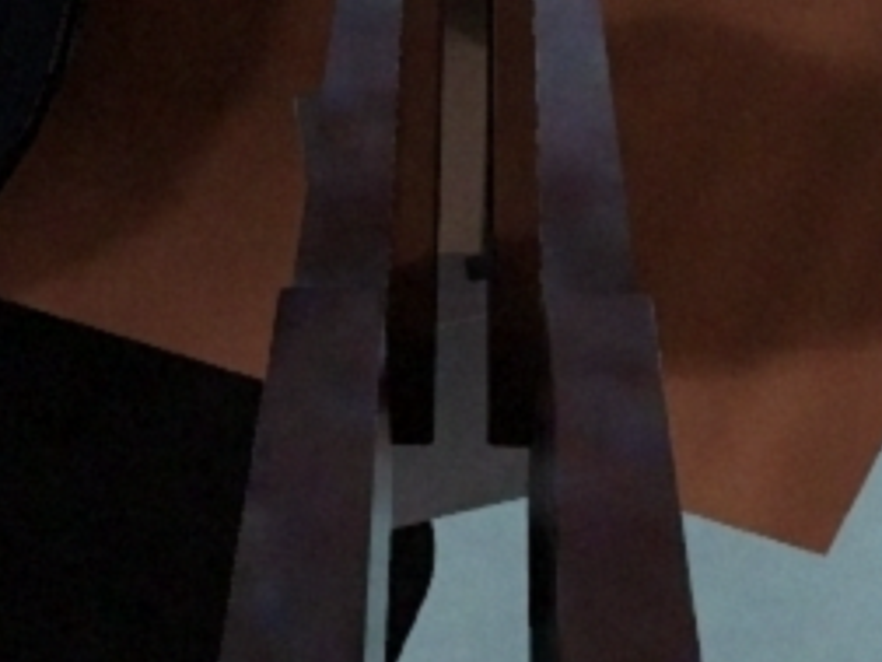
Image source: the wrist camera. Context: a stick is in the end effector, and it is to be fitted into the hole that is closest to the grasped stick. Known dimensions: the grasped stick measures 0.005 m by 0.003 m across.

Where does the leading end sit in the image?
[460, 241]

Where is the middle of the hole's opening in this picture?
[491, 264]

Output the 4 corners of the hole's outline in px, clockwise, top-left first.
[462, 258], [513, 246], [520, 271], [469, 283]

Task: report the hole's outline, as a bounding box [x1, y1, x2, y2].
[462, 246, 520, 283]

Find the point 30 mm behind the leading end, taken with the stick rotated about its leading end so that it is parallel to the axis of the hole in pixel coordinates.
[420, 34]

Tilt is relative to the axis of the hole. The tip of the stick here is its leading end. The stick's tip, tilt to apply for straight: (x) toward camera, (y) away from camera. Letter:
x

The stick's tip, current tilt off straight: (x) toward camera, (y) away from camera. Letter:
y

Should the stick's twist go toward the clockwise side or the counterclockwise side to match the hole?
counterclockwise

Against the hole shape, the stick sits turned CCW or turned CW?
CW

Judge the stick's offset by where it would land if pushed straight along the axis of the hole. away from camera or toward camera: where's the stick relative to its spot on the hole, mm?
away from camera, 2 mm

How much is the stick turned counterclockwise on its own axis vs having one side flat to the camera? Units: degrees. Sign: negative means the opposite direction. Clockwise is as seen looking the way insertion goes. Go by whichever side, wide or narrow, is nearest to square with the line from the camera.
0

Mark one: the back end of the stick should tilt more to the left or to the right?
left

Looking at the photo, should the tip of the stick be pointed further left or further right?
It should be pointed further right.

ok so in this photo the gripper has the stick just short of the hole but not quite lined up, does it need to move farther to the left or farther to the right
farther to the right
